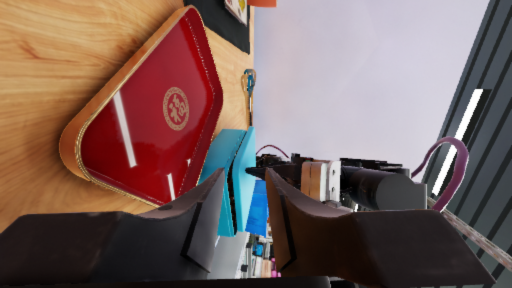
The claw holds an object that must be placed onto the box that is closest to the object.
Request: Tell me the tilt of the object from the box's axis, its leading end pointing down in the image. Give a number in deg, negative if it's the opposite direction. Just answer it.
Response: 0.4
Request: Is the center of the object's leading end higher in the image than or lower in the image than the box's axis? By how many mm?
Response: Can't tell exactly from this view: probably between 17 mm higher and 7 mm higher. A closer look or another angle would help.
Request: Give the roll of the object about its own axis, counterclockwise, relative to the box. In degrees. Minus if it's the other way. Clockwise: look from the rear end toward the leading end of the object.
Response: -1.8
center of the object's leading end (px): (244, 174)
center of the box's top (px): (241, 179)
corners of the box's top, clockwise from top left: (247, 127), (249, 181), (234, 241), (225, 175)
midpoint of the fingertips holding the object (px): (245, 171)
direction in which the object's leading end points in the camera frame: [-0.99, -0.06, 0.13]
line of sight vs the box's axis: 78.5°
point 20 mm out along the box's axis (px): (250, 180)
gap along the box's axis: 5 mm
